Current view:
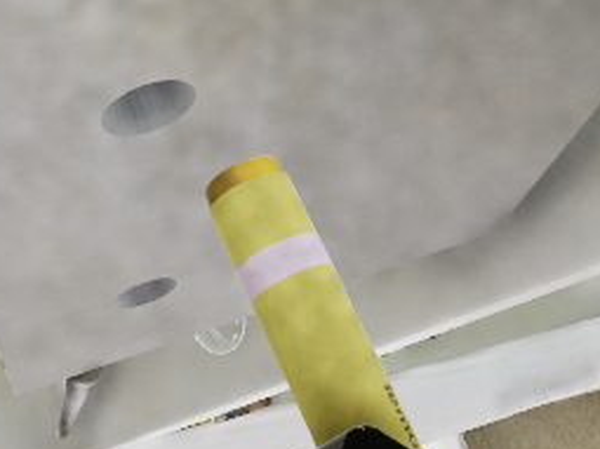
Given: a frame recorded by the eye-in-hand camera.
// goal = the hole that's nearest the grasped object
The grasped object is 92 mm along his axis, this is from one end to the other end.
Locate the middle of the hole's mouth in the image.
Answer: (148, 109)

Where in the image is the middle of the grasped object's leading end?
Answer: (240, 175)

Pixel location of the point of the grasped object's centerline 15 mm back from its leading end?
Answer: (311, 325)

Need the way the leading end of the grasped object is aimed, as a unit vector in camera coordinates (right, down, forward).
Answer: [-0.41, -0.85, 0.32]

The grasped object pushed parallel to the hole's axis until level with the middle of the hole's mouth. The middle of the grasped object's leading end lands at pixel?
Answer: (203, 87)

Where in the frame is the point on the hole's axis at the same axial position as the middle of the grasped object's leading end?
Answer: (183, 198)

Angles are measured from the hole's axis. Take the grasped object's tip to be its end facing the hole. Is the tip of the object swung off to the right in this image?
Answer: No.

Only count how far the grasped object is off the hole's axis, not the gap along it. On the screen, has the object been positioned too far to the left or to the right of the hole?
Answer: It has been positioned too far to the right.

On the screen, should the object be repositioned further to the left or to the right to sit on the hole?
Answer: It should be repositioned further to the left.
